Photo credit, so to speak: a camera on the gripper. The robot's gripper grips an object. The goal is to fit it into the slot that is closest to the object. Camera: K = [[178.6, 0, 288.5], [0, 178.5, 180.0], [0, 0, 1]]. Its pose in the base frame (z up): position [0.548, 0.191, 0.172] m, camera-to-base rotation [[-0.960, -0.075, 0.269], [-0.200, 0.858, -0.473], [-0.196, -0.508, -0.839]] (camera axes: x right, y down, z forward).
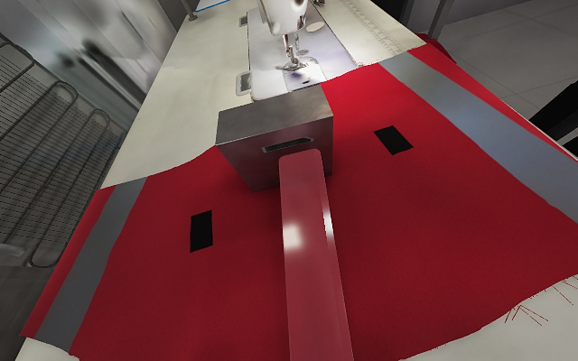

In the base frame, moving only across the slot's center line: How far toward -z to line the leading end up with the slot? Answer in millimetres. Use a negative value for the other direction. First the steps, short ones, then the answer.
Move to the right ≈ -7.3 mm, along [-0.94, -0.34, -0.04]
Move further from the camera ≈ -5.1 mm, along [0.04, 0.01, -1.00]
z: -7.3 × -0.04 + -5.1 × -1.0 = 5.4 mm
So: -5.4

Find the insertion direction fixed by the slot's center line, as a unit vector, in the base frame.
[0.34, -0.94, 0.00]

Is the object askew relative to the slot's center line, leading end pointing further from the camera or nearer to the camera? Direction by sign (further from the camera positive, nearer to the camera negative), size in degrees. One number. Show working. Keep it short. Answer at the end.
Leading end at [298, 153]
50 mm back along its center line: [305, 213]
If it were straight, that would be at [311, 209]
The difference has a component of 4.8 px further from the camera
At about 0.54 px/mm, that's 4.8 / 0.54 = 8.9 mm
Its rear end leans asin(8.9 / 50) = 10° that way, so its leading end points nearer to the camera
So: -10

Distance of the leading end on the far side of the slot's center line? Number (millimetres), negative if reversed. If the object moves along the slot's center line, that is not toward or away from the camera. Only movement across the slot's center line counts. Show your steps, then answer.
Leading end at [298, 153], slot at [287, 144]
Gap along the axis ≈ 7.2 mm
Pushed straight in, it lands at [297, 146]
Its miss has a component of 4.3 px further from the camera
Scale that way ≈ 0.84 px/mm
Offset = 4.3 / 0.84 = 5.1 mm
So: 5.1

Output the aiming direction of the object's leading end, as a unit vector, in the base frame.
[0.24, -0.96, 0.17]

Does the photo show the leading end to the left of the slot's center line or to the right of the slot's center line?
Right

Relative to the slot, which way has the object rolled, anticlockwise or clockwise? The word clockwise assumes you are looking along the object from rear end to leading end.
Anticlockwise

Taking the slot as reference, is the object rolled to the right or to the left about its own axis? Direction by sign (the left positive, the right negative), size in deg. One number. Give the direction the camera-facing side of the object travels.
9

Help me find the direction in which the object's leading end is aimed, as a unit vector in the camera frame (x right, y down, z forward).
[-0.07, -0.93, 0.37]

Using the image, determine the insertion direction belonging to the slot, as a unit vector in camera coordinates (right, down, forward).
[-0.14, -0.83, 0.54]

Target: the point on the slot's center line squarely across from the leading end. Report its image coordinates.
[288, 150]
